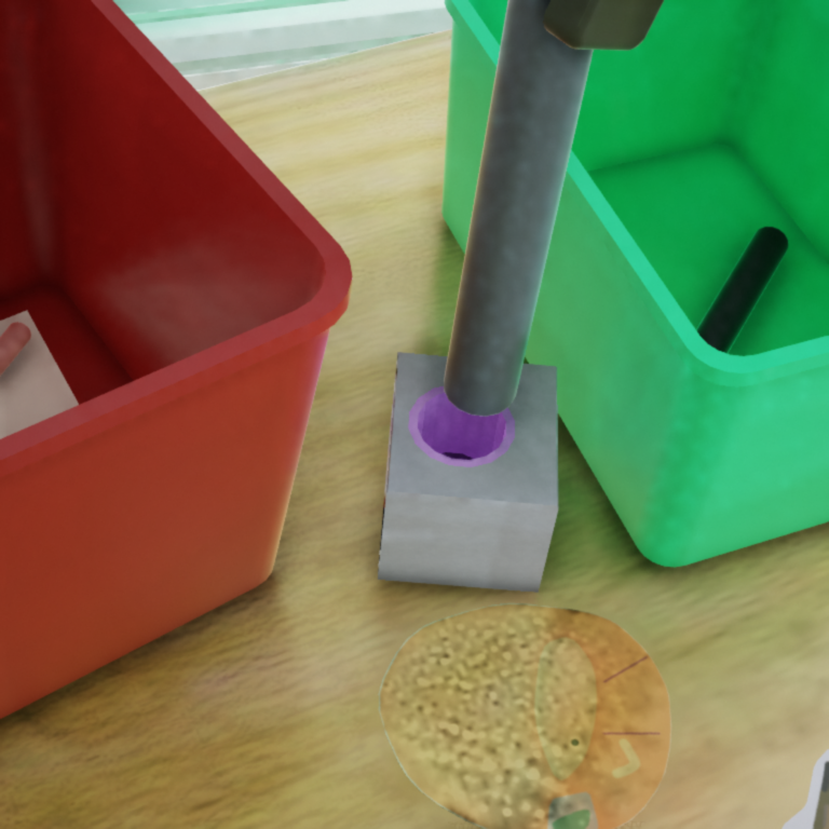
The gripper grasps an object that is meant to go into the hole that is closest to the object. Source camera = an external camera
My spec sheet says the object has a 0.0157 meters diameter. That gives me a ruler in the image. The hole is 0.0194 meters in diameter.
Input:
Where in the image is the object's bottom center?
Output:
(478, 392)
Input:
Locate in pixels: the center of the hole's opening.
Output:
(461, 424)
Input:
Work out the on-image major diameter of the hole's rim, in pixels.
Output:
89 px
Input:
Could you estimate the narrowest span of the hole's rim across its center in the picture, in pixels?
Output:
67 px
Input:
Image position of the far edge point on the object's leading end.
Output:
(482, 365)
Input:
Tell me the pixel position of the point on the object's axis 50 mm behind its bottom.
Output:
(512, 221)
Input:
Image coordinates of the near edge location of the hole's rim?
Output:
(456, 459)
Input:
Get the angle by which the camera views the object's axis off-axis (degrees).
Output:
42°
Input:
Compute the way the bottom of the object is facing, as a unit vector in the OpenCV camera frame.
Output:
[-0.10, 0.65, 0.75]
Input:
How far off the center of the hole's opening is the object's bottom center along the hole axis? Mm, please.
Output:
8.2 mm
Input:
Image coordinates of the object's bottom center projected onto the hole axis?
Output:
(465, 400)
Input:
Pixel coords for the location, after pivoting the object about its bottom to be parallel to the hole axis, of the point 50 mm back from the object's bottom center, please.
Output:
(506, 222)
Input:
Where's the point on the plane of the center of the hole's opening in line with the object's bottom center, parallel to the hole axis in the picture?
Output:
(474, 416)
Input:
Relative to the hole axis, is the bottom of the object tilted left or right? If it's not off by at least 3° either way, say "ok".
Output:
ok
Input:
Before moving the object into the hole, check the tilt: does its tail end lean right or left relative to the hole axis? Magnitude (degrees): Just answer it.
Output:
Right, 1°
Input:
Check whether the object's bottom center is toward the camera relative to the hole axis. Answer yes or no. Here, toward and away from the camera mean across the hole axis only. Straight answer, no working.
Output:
No
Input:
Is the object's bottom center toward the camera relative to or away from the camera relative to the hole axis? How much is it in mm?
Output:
Away, 2.9 mm
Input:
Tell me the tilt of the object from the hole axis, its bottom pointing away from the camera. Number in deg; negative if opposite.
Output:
-1
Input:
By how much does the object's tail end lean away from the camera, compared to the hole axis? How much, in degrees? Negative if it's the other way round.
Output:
+1
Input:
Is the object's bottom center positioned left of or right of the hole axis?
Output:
Right
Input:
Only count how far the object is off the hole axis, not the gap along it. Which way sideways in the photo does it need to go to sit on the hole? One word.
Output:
left
